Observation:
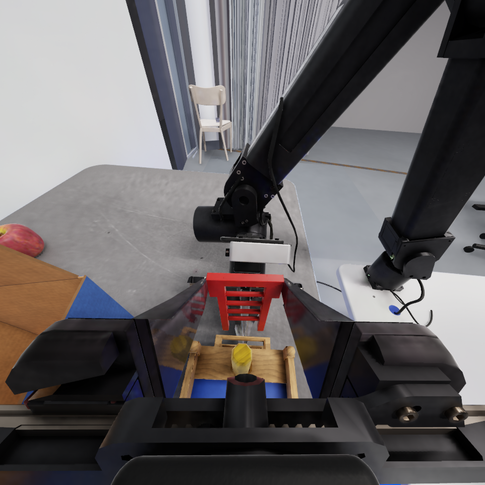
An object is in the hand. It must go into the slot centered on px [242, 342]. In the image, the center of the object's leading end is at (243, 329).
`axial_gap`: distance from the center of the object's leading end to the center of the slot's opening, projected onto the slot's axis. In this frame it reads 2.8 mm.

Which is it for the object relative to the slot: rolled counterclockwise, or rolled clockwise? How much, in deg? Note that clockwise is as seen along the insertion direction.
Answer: Counterclockwise, 2°
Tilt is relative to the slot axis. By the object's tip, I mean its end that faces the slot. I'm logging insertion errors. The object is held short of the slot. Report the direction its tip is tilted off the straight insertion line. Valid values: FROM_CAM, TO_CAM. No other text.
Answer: TO_CAM
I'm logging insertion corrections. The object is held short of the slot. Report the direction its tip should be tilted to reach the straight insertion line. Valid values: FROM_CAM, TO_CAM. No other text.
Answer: FROM_CAM
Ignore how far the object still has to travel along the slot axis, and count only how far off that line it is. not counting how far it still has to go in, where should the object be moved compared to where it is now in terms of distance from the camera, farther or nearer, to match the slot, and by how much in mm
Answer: nearer, 13.7 mm
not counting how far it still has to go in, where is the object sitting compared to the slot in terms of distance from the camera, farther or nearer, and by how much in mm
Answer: farther, 13.7 mm
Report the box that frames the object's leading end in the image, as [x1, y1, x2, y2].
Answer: [223, 326, 262, 331]
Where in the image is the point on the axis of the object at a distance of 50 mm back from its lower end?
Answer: (244, 308)
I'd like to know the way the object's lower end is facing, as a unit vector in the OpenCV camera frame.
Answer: [-0.04, 0.71, 0.70]
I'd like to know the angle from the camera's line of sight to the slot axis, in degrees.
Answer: 14°
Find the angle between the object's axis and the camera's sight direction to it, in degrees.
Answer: 21°
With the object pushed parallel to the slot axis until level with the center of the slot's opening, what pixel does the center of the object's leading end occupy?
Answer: (243, 329)
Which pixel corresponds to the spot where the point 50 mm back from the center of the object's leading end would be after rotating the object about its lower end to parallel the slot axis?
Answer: (244, 311)
